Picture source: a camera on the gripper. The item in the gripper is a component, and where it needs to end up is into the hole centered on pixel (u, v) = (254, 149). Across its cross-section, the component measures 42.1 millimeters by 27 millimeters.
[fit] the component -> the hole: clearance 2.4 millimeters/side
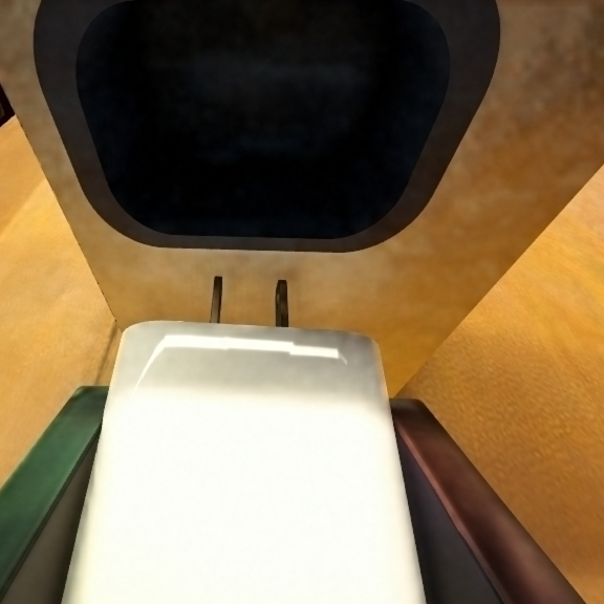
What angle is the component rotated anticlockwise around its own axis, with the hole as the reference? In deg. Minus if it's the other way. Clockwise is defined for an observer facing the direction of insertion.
-3
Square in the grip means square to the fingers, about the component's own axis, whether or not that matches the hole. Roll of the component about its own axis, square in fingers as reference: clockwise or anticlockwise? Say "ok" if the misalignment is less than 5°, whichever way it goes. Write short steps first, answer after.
Across its leading end, its midline runs from [215, 280] to [284, 284]
Square in the fingers, that would run from [215, 280] to [284, 283]
So it's rolled about 1° clockwise
Final answer: ok
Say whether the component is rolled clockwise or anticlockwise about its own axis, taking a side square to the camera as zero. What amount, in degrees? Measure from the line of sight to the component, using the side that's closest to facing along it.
Clockwise, 3°
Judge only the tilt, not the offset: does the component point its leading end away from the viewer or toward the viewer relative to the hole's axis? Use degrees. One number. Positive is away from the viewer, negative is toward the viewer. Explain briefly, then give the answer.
If it were straight, the component would be seen about 47° from end-on
It's seen about 57° from end-on
Its tail end leans 57 - 47 = 10° away from the viewer, so its leading end points toward the viewer
Final answer: -10
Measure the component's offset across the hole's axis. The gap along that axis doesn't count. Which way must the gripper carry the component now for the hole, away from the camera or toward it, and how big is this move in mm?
Toward the camera, 26.6 mm.
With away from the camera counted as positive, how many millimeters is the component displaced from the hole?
26.6 mm
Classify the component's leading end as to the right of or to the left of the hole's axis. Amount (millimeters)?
Left, 0.3 mm
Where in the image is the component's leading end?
[249, 282]
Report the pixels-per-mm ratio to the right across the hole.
7.0
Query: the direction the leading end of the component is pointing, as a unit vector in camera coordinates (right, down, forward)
[0.05, -0.87, 0.49]
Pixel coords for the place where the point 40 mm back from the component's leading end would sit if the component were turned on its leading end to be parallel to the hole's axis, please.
[243, 514]
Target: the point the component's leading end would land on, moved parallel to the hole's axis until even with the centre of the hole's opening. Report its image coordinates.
[249, 278]
